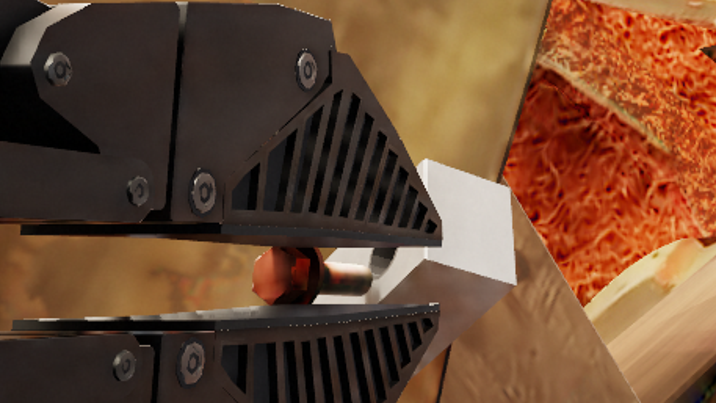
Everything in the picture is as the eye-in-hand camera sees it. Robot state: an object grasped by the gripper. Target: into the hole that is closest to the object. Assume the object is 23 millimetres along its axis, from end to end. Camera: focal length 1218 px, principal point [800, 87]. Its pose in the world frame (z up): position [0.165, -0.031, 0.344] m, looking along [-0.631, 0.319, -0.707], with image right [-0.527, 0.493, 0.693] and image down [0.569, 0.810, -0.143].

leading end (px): [361, 281]
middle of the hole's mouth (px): [384, 250]
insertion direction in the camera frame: [0.70, 0.35, 0.62]
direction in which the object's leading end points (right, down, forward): [0.35, 0.17, 0.92]
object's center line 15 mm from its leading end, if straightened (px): [281, 259]
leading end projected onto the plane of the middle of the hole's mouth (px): [375, 284]
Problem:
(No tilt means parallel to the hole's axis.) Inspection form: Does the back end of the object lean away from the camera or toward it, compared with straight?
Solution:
The back end leans 28° toward the camera.
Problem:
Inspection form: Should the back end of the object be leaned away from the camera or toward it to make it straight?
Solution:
The back end should be leaned 28° away from the camera.
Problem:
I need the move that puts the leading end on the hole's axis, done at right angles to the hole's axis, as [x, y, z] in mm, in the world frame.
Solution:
[-5.2, -3.6, -0.2]
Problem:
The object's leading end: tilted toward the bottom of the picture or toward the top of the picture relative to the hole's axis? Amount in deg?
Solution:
8° up
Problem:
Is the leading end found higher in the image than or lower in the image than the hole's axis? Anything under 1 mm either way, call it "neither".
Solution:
lower
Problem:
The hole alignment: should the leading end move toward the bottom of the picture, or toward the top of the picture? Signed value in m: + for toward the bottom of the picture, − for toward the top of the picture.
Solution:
-0.006
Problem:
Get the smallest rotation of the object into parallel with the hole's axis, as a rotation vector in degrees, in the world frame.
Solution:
[21, 15, -13]
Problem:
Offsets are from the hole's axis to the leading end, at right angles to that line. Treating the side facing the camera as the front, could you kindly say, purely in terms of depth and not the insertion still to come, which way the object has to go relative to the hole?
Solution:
Toward the back
